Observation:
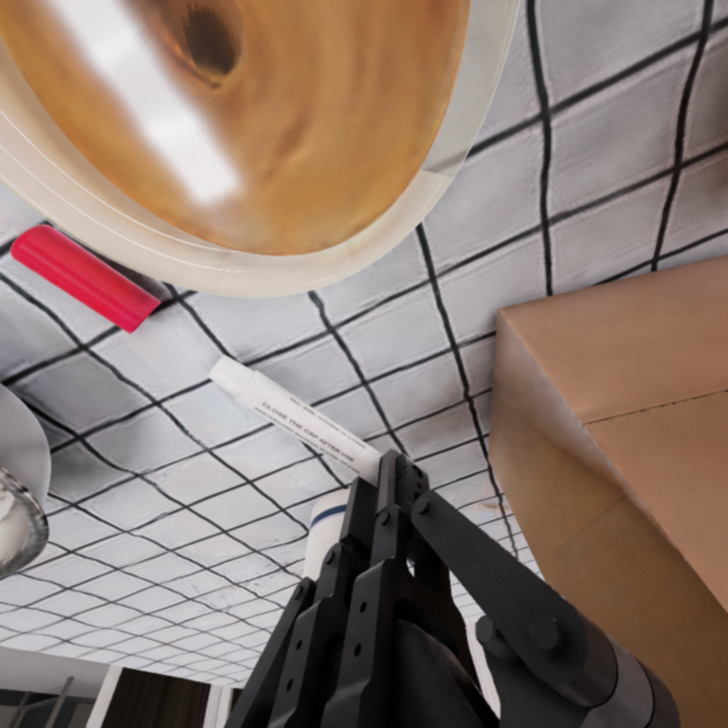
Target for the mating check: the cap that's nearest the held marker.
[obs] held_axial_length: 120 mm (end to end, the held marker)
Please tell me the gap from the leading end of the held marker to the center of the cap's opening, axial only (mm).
28.9 mm
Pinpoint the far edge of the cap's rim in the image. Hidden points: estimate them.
(146, 318)
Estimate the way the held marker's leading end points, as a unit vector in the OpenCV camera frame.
[-0.75, -0.58, -0.31]
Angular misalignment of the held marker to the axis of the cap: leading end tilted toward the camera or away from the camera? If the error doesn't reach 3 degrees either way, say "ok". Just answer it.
away
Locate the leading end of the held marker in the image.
(215, 365)
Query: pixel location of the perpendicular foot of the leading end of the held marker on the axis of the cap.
(213, 363)
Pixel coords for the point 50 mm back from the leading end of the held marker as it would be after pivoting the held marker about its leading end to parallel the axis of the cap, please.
(304, 424)
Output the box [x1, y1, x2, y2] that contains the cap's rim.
[133, 304, 158, 331]
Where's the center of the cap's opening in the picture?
(146, 317)
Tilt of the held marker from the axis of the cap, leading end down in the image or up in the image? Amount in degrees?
down, 1 degree
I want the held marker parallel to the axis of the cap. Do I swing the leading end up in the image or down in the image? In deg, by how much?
up, 1 degree
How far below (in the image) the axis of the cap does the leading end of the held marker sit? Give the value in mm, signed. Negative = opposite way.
0.3
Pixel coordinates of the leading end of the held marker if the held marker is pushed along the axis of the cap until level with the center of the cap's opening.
(145, 318)
